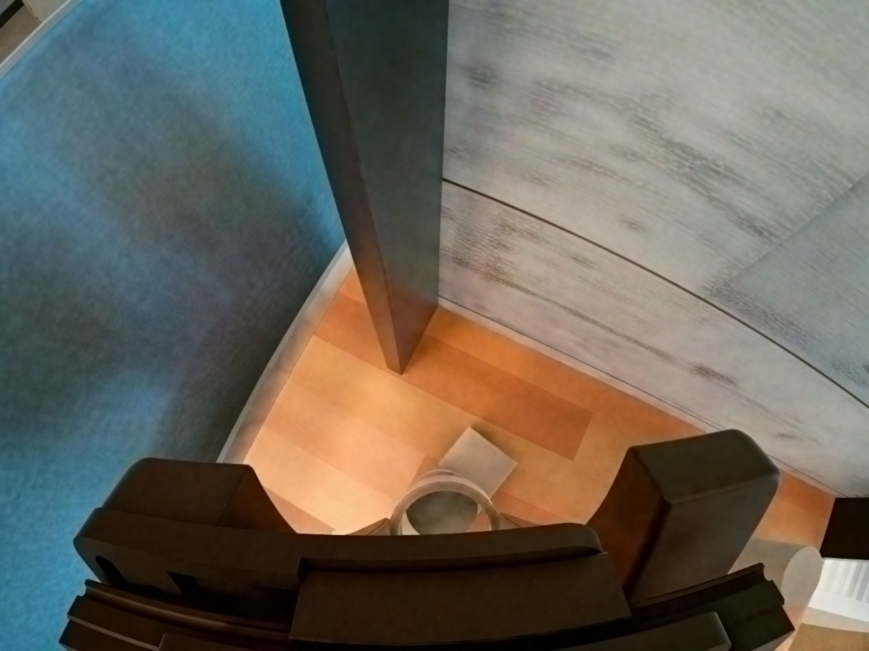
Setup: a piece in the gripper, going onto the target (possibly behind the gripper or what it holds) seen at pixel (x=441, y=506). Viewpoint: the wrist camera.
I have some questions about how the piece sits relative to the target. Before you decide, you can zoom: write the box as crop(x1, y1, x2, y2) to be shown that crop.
crop(380, 440, 550, 610)
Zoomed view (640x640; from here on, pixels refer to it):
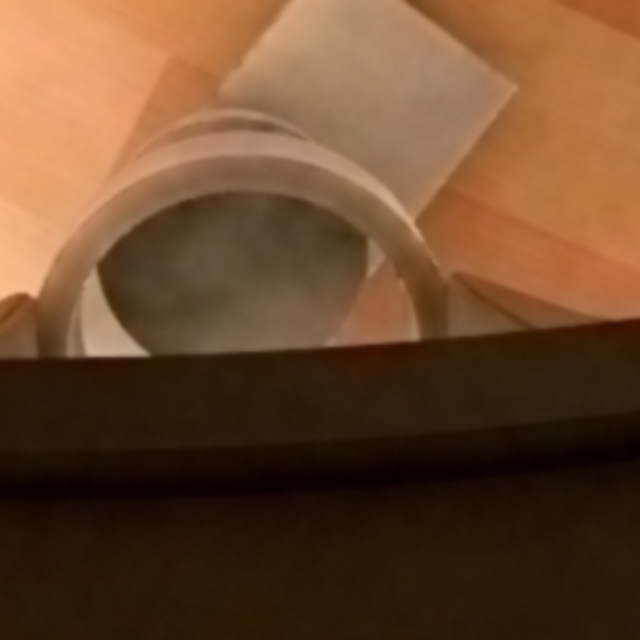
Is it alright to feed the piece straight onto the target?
Not yet. Tilt the piece's tail end 5.8° up in the image, pivoting on its leading end. Shift the piece 6.7 mm up in the image. Then push it straight on.
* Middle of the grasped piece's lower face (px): (242, 317)
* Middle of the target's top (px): (232, 250)
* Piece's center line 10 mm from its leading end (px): (243, 343)
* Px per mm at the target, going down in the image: 9.2
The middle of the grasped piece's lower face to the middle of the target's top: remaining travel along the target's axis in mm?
Unclear when looking along the axis: roughly 0 to 14 mm. A side view would settle it.
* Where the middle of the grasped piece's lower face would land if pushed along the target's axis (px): (241, 312)
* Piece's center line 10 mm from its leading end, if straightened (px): (243, 334)
